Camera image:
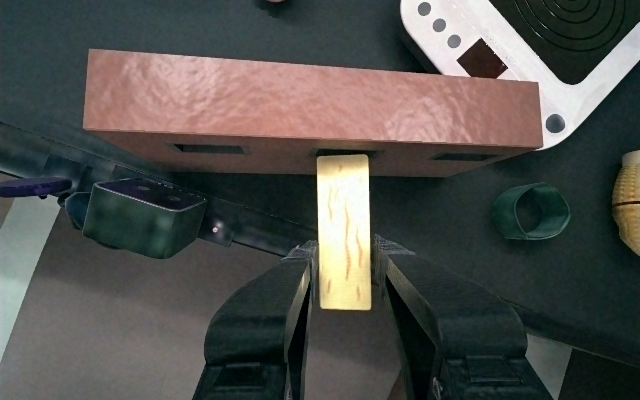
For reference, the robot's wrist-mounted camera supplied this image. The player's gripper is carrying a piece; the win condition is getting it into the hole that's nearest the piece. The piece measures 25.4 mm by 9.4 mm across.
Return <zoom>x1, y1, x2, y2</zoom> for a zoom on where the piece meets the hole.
<zoom>150, 110, 440, 400</zoom>
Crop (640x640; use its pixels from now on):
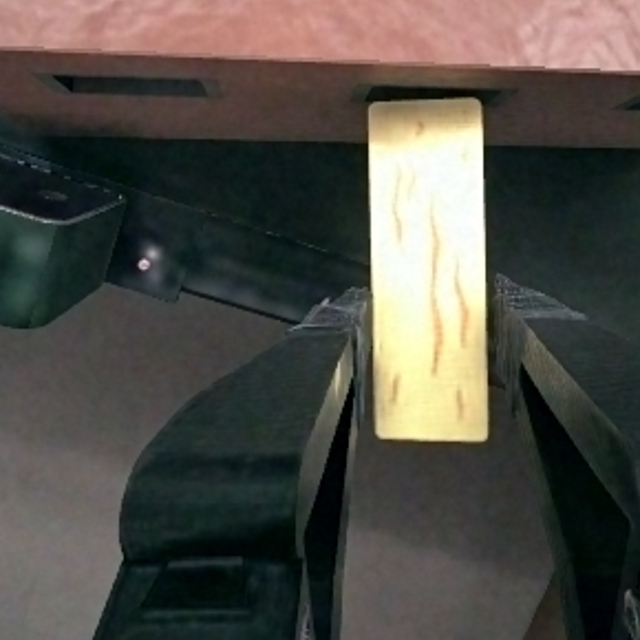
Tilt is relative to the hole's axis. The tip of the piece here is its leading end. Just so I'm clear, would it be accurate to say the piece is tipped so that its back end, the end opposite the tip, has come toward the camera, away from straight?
No
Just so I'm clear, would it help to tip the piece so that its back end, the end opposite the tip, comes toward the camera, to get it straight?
Yes
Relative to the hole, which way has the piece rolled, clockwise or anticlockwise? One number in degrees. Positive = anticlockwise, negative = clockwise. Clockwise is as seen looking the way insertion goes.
16.1
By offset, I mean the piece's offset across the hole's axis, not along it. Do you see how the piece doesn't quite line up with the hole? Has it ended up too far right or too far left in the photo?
It's ended up too far left.
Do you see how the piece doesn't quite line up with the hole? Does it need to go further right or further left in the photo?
It needs to go further right.
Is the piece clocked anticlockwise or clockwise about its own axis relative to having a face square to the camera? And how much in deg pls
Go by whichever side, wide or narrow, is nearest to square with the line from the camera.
anticlockwise, 3.4 degrees
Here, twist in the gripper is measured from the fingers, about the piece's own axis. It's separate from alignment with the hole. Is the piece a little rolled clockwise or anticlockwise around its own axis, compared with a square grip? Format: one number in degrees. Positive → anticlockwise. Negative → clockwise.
6.1
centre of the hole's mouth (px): (431, 96)
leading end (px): (425, 102)
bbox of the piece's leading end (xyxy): [367, 96, 481, 107]
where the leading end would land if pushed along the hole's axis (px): (425, 96)
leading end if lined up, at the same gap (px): (431, 102)
